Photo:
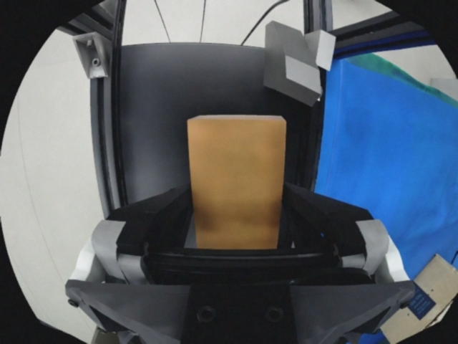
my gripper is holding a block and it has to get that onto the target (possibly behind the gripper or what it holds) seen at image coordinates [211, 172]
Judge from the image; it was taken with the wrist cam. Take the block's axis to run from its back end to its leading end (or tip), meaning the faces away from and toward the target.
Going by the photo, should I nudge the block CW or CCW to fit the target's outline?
Nudge it 3° CW.
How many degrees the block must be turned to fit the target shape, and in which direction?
3° clockwise
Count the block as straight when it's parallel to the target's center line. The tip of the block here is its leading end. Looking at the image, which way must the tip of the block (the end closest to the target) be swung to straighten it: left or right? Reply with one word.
left
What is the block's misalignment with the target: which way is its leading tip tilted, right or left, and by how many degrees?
Right, 9 degrees
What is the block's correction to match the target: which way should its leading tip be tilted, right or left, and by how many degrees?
Left, 9 degrees
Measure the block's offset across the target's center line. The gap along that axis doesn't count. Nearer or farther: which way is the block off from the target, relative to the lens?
Farther
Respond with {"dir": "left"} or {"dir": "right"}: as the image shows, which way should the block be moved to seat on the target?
{"dir": "left"}
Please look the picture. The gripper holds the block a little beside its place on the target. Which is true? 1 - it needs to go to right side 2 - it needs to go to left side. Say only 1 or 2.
2
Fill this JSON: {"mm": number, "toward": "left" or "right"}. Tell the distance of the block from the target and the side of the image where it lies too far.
{"mm": 20.4, "toward": "right"}
